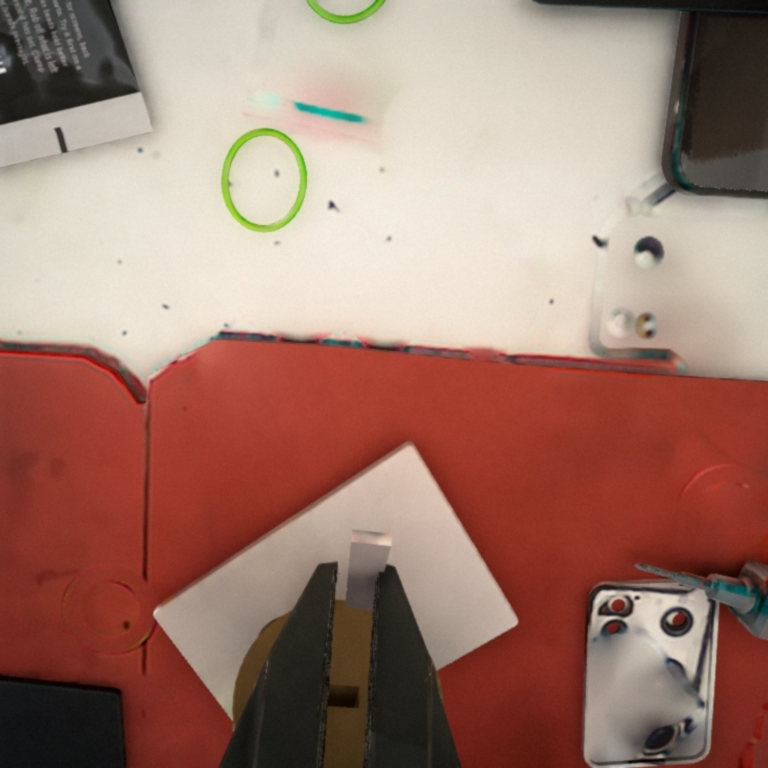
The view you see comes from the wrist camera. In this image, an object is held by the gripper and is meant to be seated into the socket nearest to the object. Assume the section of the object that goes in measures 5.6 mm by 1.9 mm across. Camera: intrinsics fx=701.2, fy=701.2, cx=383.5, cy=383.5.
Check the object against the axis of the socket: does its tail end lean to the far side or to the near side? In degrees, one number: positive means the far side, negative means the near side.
-9

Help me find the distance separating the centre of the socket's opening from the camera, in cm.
16.2 cm

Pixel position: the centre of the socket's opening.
(340,695)

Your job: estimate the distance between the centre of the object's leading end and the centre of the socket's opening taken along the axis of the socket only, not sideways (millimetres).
32.4 mm

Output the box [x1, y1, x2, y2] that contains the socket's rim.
[320, 683, 360, 708]

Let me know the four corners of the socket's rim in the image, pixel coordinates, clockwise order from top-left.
(321,683), (360,686), (359,708), (320,705)

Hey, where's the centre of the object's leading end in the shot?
(360,605)

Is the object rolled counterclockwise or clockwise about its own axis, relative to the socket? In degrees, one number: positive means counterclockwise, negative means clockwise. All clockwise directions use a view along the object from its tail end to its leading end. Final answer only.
-1

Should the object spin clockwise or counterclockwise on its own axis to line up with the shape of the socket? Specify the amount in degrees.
Counterclockwise, 1°

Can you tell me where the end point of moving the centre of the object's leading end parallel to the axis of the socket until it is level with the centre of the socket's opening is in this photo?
(344,676)

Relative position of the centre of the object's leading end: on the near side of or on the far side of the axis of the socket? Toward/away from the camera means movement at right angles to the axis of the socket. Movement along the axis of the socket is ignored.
Far side

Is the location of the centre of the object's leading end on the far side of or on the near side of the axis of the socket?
Far side

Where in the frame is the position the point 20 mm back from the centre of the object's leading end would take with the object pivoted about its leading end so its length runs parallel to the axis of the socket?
(374,547)

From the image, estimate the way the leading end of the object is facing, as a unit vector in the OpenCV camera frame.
[-0.09, 0.58, 0.81]
